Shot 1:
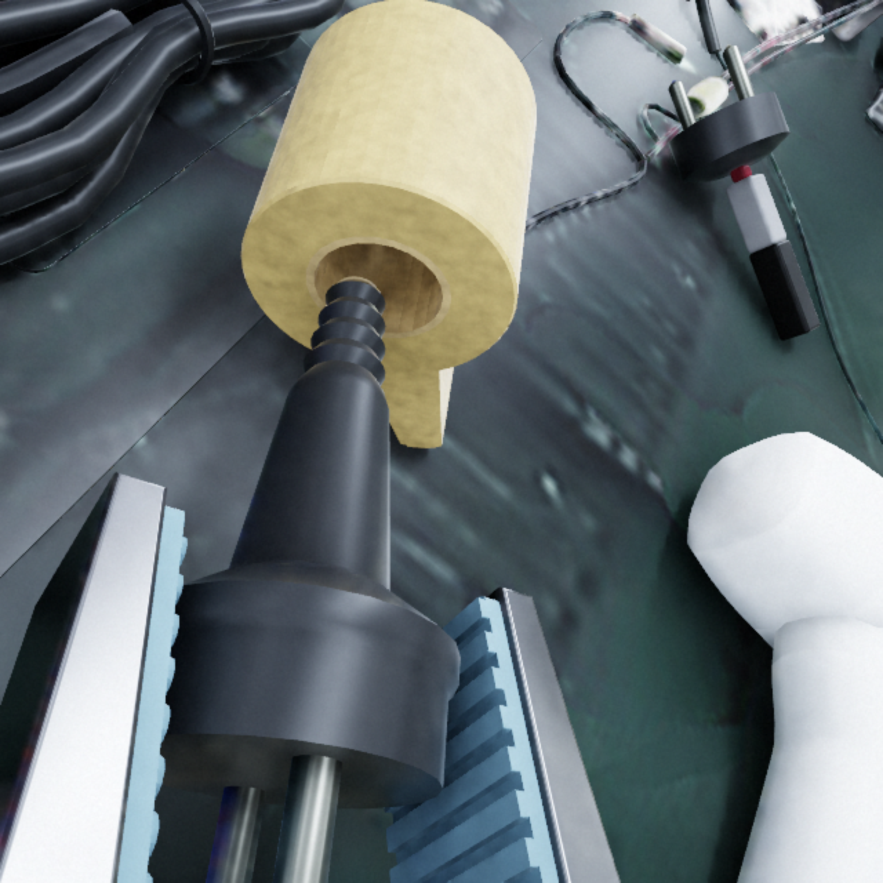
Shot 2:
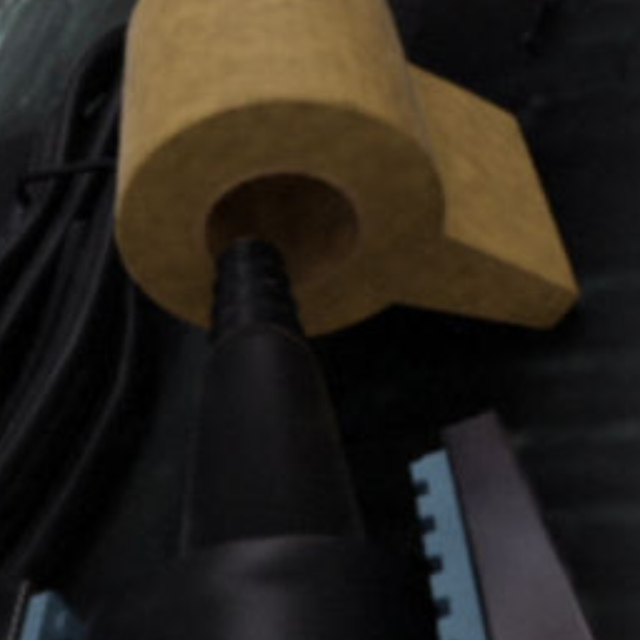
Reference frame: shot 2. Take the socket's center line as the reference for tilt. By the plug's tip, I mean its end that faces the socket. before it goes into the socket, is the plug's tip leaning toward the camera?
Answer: no

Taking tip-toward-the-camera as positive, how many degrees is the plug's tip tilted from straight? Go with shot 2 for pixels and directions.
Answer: -4 degrees

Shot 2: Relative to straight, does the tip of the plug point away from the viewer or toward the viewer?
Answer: away

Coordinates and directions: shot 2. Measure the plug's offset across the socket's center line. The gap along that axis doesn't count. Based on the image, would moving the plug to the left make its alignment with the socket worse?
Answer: Yes

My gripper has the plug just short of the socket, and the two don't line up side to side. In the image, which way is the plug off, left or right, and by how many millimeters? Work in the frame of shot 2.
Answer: Left, 4.2 mm

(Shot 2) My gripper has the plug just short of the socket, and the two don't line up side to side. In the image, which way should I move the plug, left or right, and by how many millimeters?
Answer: Right, 4.2 mm
